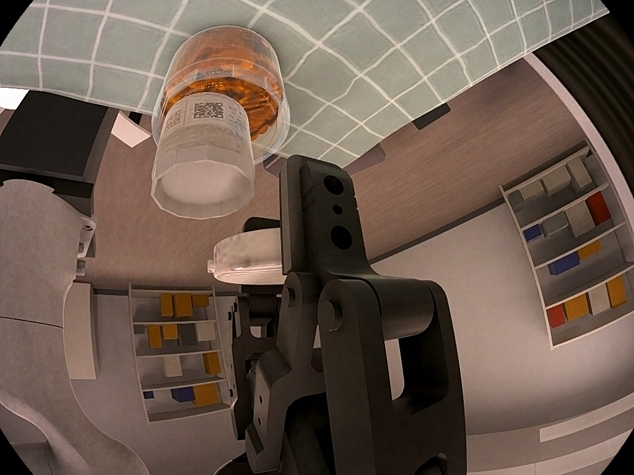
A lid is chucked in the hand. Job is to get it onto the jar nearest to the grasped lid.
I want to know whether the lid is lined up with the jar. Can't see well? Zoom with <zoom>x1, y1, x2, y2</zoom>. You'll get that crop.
<zoom>60, 20, 430, 390</zoom>
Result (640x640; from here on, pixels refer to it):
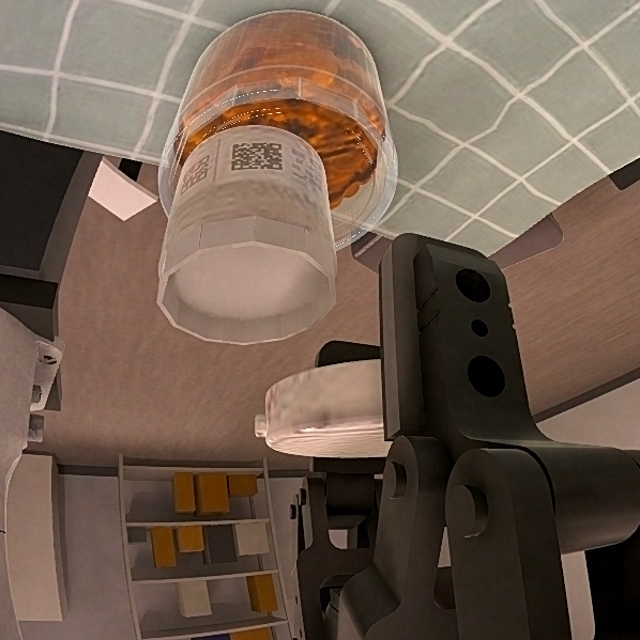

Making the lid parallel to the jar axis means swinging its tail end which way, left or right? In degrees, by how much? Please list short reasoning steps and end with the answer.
Leading end at (386, 396)
10 mm back along its center line: (389, 440)
If it were straight, that would be at (394, 438)
The difference has a component of 4.3 px left
At about 4.43 px/mm, that's 4.3 / 4.43 = 1.0 mm
Its tail end leans asin(1.0 / 10) = 6° that way, so its leading end points right
So: 6° right

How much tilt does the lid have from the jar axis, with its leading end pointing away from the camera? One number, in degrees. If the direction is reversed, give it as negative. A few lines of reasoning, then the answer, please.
Leading end at (386, 396)
10 mm back along its center line: (389, 440)
If it were straight, that would be at (394, 438)
The difference has a component of 1.3 px farther from the camera
At about 1.24 px/mm, that's 1.3 / 1.24 = 1.0 mm
Its tail end leans asin(1.0 / 10) = 6° that way, so its leading end points closer to the camera
So: -6

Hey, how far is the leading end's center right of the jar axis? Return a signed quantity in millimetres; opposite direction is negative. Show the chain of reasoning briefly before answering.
Leading end at (386, 396), jar at (247, 301)
Gap along the axis ≈ 31.8 mm
Pushed straight on, it lands at (367, 281)
Its miss has a component of 122.3 px right
Scale that way ≈ 3.84 px/mm
Offset = 122.3 / 3.84 = 31.8 mm
So: 31.8

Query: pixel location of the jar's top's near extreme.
(231, 242)

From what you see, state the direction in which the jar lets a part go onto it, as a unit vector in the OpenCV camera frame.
[-0.21, -0.92, 0.34]

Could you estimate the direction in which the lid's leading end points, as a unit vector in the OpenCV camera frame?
[-0.09, -0.96, 0.28]

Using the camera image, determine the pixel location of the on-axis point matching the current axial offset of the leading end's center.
(251, 418)
